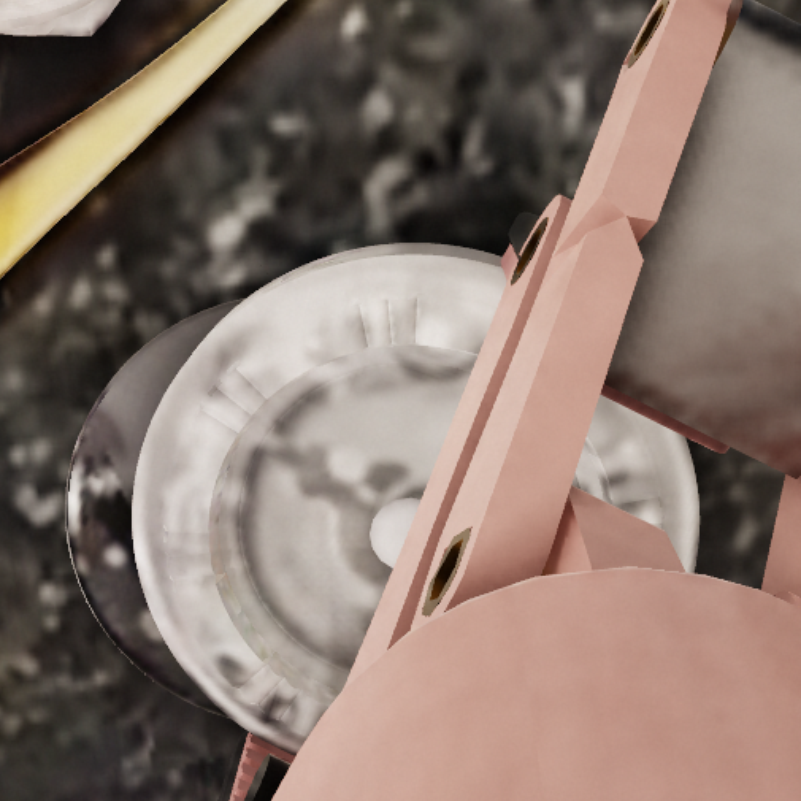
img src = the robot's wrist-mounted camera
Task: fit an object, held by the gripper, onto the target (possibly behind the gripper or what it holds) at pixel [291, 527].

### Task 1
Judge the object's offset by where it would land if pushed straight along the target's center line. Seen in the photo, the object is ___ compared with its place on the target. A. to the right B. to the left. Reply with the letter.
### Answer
A
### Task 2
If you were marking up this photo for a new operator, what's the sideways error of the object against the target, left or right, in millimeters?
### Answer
Right, 18 mm
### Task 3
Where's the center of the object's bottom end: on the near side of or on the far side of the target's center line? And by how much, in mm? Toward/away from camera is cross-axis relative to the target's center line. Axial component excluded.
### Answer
near side, 4 mm
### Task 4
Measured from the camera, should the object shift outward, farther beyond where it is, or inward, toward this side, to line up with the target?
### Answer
Outward
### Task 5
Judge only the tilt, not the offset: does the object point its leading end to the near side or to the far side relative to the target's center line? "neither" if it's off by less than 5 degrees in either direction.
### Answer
neither
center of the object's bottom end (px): [409, 508]
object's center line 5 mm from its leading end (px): [409, 520]
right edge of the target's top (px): [521, 516]
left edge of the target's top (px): [66, 538]
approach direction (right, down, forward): [0.03, -0.28, 0.96]
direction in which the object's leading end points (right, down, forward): [0.09, -0.30, 0.95]
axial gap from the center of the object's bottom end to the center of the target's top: 5 mm
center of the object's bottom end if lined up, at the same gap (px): [290, 538]
